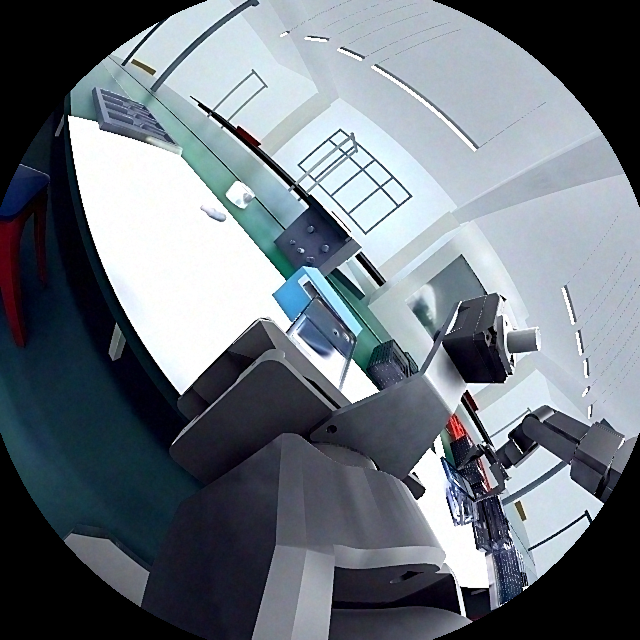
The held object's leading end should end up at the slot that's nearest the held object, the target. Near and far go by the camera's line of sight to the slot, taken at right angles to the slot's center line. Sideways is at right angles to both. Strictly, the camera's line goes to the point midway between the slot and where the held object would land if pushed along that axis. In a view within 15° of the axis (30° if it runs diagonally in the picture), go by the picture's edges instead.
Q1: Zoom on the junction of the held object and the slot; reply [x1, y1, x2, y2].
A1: [290, 240, 420, 370]
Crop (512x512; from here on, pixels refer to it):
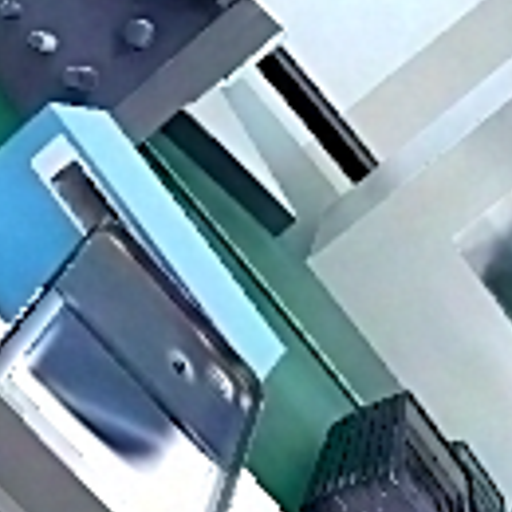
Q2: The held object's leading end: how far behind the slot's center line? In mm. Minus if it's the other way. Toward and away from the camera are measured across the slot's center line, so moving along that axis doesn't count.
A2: -13.7
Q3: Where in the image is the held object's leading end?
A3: [184, 305]
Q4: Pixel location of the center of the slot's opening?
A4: [134, 266]
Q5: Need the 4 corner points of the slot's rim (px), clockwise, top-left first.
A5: [48, 180], [75, 157], [223, 355], [193, 376]
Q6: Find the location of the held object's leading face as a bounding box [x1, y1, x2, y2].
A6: [104, 219, 261, 387]
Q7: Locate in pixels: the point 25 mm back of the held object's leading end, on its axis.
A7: [165, 343]
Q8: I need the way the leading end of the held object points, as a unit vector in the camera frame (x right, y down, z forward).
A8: [0.29, -0.45, 0.85]
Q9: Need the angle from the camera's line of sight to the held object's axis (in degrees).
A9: 30
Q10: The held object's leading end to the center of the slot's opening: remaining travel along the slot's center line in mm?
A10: Can't tell exactly from this far: roughly 0 to 28 mm. A closer look would help.
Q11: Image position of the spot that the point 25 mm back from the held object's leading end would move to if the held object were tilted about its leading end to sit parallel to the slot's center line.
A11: [162, 318]
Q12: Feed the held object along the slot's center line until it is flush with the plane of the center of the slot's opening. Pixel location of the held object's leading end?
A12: [193, 300]
